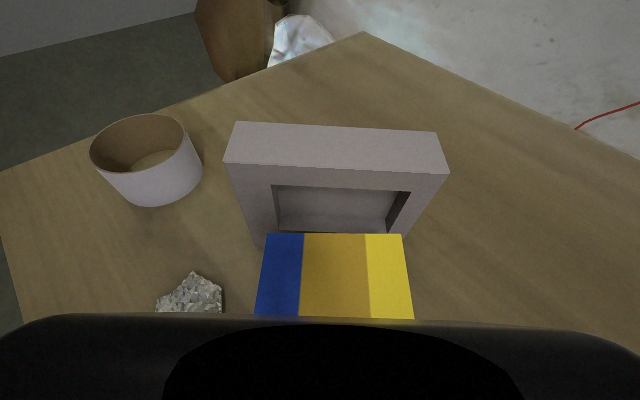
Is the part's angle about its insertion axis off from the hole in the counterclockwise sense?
Yes.
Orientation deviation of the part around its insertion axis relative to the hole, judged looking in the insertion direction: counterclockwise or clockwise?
counterclockwise
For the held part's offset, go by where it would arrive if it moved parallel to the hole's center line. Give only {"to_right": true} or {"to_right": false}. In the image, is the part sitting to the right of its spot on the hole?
{"to_right": false}
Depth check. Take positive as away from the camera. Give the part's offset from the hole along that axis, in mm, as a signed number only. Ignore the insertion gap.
+21
